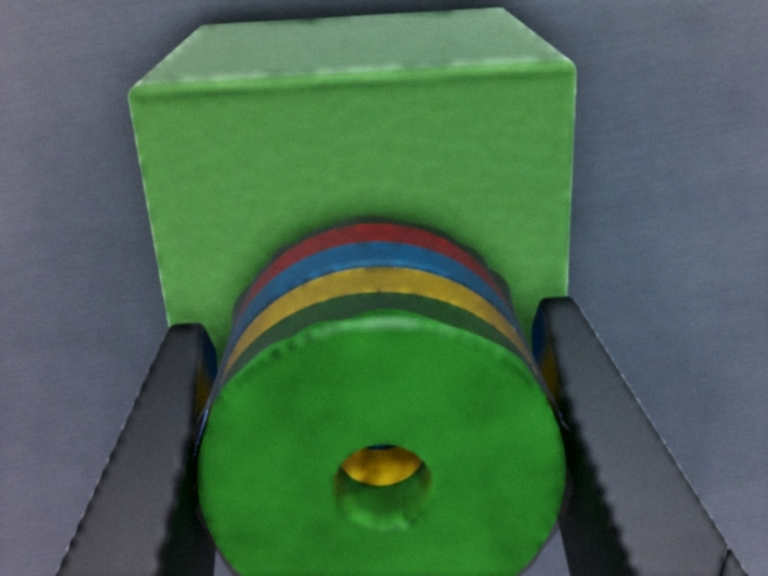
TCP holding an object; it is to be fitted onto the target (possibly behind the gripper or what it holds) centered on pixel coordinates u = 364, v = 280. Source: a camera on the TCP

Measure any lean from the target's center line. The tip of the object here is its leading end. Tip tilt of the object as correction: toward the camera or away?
As correction, the tip should be tilted 2° toward the camera.

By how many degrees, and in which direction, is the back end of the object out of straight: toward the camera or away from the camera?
2°, toward the camera

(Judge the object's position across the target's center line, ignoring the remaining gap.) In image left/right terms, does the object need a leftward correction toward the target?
Yes

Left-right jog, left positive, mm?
1 mm

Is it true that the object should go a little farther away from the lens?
No
